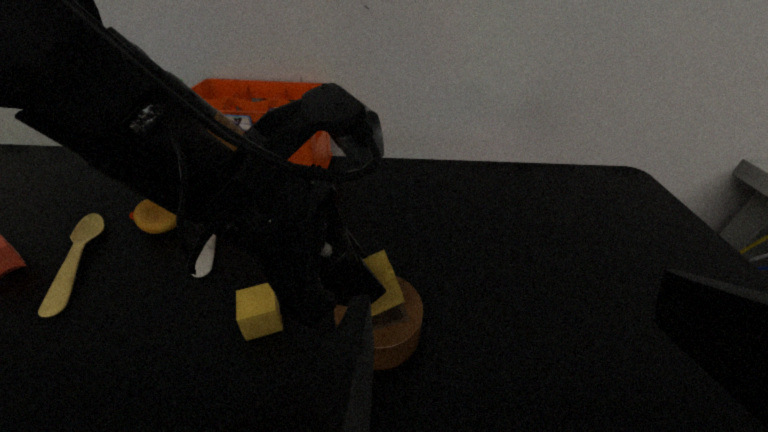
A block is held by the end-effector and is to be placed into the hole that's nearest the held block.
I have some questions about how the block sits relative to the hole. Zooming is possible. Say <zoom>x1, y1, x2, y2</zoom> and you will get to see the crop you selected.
<zoom>340, 260, 440, 360</zoom>
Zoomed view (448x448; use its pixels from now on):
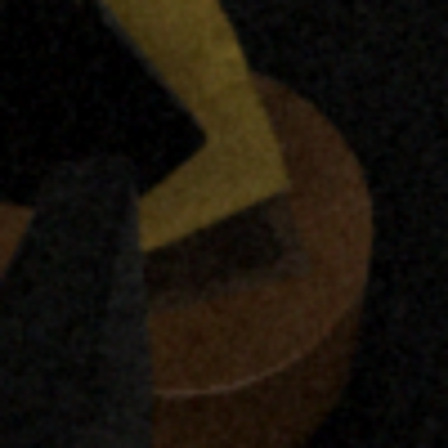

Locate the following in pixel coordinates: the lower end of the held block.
[180, 160]

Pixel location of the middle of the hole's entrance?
[173, 207]

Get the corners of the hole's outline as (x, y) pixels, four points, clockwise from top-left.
[62, 158], [231, 117], [290, 258], [107, 307]

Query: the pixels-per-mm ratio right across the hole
4.9

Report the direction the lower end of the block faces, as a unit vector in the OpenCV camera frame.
[0.23, 0.76, 0.61]

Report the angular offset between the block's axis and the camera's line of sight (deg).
40 degrees

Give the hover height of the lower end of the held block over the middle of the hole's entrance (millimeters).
17.5 mm

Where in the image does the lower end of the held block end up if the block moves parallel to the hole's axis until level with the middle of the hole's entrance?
[179, 215]

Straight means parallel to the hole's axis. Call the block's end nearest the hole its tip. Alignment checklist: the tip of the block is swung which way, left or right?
right

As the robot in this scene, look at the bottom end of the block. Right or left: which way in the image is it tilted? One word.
right

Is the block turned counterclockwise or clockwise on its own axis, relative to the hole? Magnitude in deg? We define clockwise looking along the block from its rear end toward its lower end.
counterclockwise, 2 degrees

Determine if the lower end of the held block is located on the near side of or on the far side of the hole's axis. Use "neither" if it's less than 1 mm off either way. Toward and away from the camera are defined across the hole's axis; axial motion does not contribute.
near side

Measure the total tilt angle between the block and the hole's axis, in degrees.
14 degrees
